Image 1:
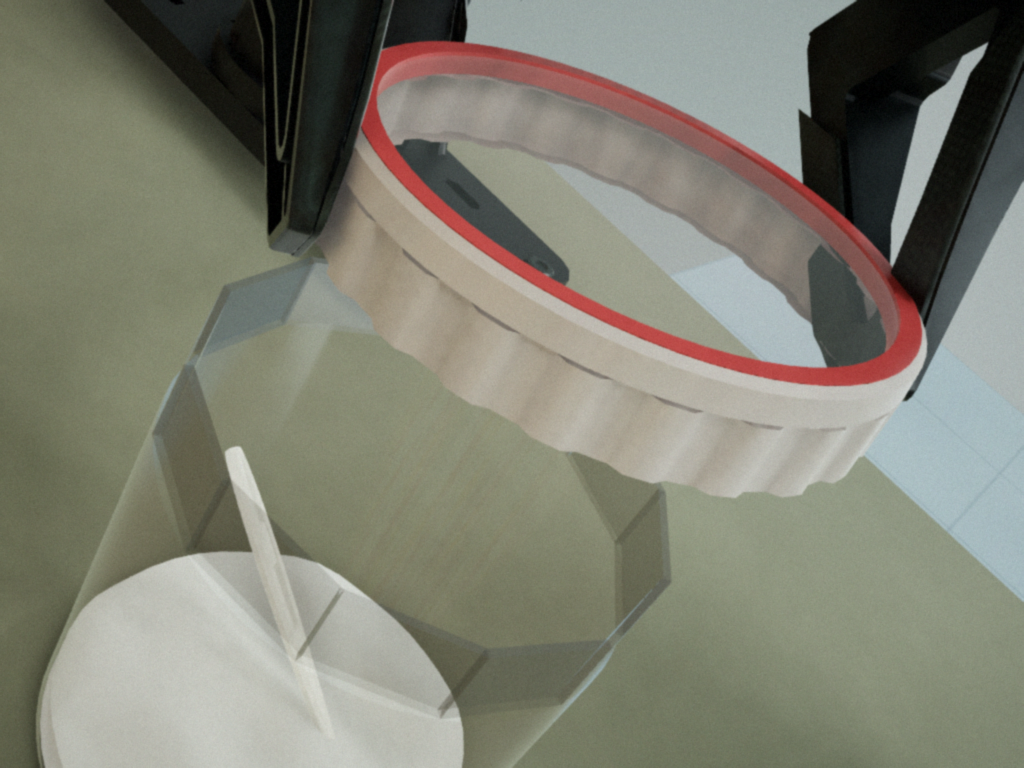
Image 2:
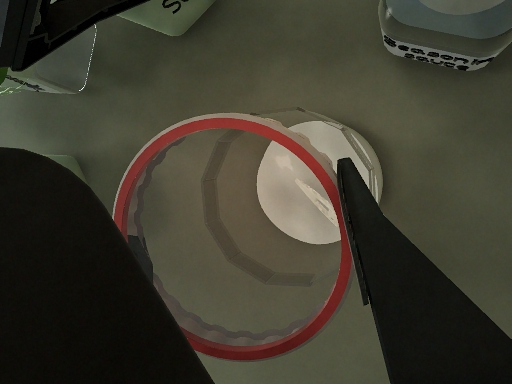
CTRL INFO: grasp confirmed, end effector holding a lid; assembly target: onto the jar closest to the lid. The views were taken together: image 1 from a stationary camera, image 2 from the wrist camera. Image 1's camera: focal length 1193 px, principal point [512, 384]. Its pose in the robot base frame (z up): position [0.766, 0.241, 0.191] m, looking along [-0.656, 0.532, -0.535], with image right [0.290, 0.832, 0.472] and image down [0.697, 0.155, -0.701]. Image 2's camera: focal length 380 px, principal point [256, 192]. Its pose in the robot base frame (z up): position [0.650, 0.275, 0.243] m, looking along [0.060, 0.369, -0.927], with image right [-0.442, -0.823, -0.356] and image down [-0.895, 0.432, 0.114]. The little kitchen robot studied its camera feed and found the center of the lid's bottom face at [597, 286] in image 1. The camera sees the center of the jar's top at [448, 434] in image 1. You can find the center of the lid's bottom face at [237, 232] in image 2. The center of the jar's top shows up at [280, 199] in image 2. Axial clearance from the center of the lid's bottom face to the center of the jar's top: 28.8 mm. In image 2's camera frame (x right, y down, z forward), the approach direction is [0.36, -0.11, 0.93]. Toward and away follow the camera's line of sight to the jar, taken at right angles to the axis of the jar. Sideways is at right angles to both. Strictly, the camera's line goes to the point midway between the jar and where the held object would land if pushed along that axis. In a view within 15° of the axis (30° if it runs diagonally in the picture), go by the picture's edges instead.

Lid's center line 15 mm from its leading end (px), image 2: [224, 243]
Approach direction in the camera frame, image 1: [-0.47, 0.70, 0.53]
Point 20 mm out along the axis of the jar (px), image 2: [265, 206]
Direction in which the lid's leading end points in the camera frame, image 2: [0.25, -0.16, 0.96]

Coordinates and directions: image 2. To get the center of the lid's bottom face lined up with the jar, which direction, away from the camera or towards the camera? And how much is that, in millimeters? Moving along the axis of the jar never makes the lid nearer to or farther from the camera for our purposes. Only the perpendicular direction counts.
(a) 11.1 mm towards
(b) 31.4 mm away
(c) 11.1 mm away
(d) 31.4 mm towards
a

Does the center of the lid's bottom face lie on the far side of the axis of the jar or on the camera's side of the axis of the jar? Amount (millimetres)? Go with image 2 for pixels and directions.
Far side, 11.1 mm
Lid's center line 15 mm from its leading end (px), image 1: [642, 197]
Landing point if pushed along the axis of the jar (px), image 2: [263, 218]

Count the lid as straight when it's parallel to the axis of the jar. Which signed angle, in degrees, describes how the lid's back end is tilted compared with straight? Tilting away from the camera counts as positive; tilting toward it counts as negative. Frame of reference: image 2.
-5°

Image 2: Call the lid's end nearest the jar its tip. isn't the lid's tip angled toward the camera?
no
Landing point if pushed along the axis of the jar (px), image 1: [502, 424]

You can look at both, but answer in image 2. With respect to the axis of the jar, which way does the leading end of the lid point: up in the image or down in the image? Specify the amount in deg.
Up, 5 degrees

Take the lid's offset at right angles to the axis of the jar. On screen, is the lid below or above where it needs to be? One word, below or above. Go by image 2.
below

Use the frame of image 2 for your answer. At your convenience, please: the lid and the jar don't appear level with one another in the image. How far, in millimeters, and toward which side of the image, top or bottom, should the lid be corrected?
Toward the top, 4.1 mm

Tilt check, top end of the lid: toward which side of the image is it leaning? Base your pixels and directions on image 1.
Left

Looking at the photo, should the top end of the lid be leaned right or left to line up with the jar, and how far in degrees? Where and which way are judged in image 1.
Right, 7°
